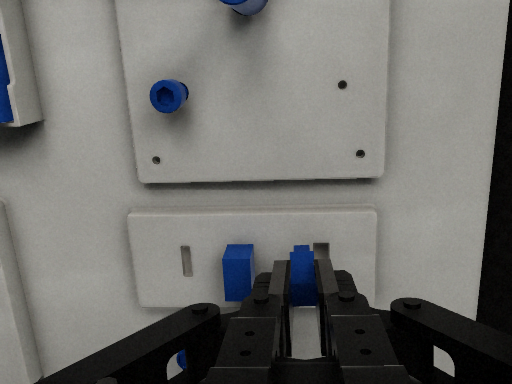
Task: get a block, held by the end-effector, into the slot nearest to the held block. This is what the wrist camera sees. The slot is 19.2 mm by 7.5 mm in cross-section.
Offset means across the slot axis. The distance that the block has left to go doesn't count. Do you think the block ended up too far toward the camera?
Yes
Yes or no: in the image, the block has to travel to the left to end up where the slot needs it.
No
